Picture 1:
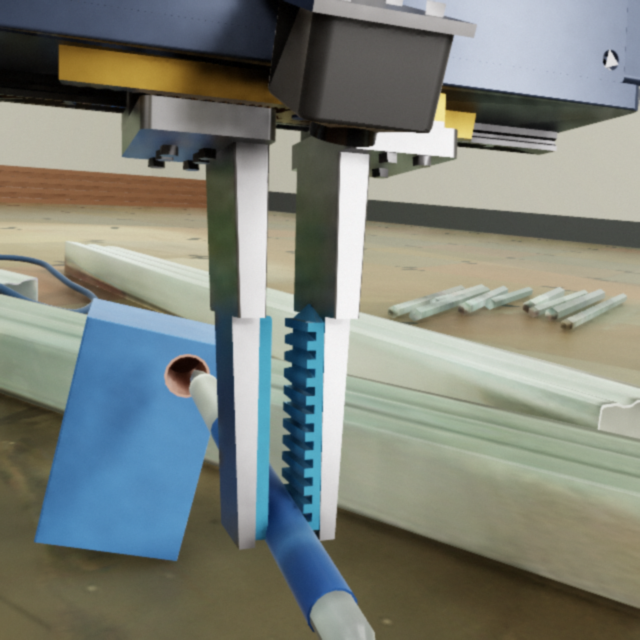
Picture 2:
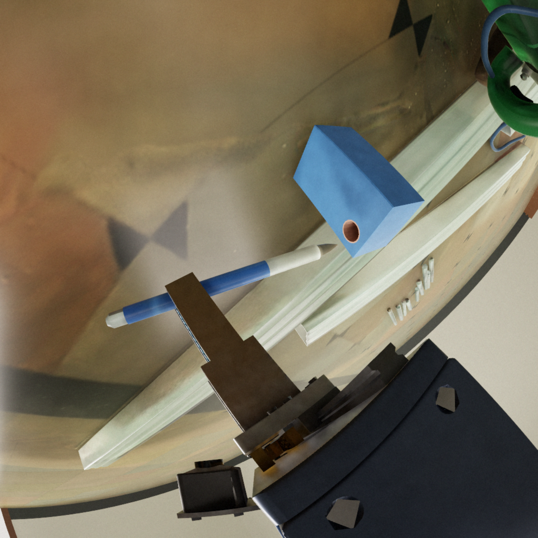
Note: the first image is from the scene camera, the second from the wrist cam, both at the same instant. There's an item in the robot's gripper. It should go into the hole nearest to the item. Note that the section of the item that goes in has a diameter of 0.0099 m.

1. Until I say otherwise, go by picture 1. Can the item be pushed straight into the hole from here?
Not yet. Swing the item's rear end 5° to the left and 5° nearer to the camera, pivoting on its leading end. Shift the item 3 mm to the left and 7 mm further from the camera. Then guide it straight in.
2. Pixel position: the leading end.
(194, 371)
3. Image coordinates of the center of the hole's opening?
(187, 375)
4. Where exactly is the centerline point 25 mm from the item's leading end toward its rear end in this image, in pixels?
(209, 396)
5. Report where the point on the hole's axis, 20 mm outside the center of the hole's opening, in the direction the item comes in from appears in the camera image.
(190, 390)
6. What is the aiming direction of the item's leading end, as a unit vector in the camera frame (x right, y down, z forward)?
[-0.34, -0.26, 0.90]
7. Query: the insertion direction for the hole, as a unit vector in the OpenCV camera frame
[-0.24, -0.19, 0.95]
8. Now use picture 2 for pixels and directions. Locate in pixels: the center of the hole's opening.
(350, 231)
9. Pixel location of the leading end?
(337, 244)
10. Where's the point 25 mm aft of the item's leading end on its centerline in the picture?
(305, 255)
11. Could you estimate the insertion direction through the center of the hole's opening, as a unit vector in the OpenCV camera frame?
[0.86, -0.27, 0.44]
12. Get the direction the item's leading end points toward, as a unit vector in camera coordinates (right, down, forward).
[0.90, -0.30, 0.32]
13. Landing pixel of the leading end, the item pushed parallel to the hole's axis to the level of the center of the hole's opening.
(356, 238)
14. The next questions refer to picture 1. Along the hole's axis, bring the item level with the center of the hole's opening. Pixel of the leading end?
(191, 358)
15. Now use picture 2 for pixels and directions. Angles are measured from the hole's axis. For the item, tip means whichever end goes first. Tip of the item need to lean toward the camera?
No
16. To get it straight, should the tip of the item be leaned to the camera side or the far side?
Lean it 8° to the far side.
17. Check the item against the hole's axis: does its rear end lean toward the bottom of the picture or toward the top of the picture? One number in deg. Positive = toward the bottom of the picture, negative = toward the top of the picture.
1
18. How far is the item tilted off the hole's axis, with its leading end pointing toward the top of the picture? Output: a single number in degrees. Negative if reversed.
1
